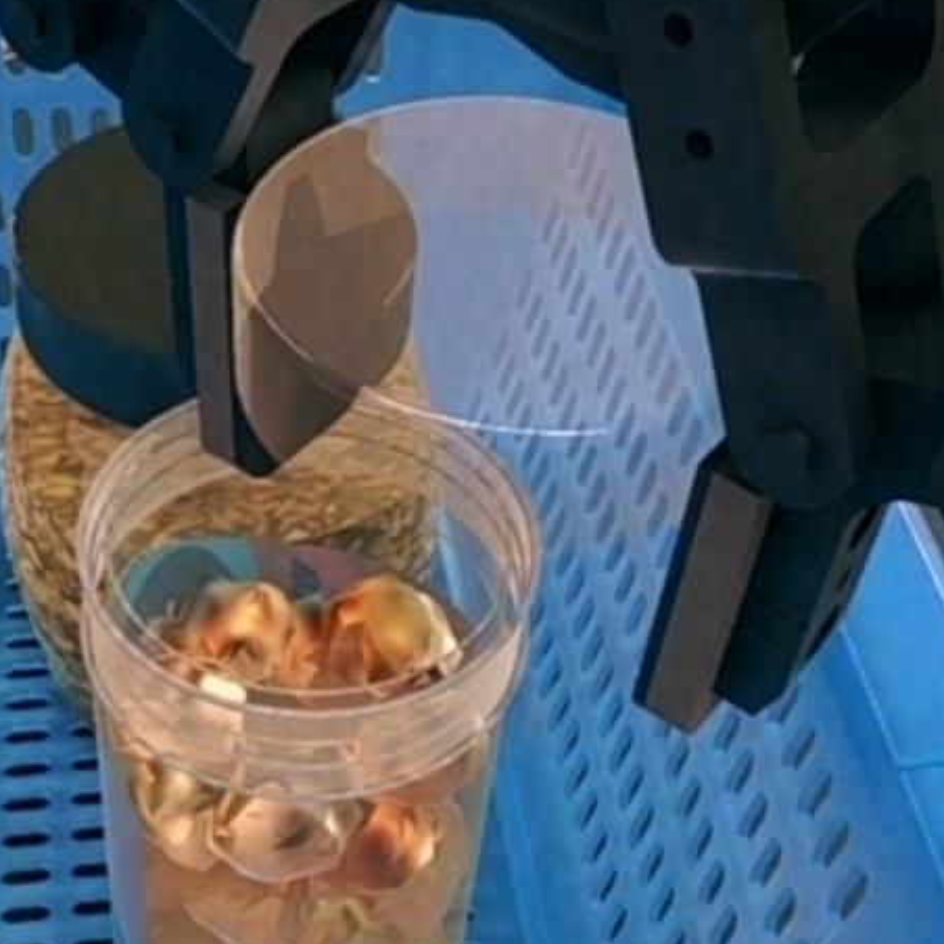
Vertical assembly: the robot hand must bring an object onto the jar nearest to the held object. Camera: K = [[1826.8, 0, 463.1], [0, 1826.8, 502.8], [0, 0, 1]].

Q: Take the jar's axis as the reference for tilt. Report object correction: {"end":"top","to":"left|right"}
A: {"end":"top","to":"right"}
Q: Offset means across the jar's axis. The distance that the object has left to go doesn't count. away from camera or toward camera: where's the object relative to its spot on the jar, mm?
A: toward camera, 6.7 mm
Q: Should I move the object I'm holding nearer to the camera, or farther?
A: I should move it farther.
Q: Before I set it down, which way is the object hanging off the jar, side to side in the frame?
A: Right
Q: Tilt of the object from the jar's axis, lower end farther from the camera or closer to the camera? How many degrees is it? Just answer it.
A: Closer, 1 degree
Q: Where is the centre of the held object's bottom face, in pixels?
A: [503, 363]
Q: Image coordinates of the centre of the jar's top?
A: [311, 532]
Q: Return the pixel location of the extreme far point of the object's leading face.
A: [509, 207]
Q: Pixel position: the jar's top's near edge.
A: [285, 717]
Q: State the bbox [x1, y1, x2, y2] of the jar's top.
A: [76, 379, 539, 715]
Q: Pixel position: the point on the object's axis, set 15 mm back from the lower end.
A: [515, 244]
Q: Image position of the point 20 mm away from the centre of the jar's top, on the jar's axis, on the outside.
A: [317, 409]
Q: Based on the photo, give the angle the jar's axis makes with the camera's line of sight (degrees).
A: 43 degrees
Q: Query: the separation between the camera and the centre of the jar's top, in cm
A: 21.7 cm
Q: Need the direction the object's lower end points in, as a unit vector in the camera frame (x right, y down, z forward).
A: [-0.06, 0.71, 0.70]
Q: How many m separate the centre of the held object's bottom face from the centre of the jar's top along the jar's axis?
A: 0.0351 m
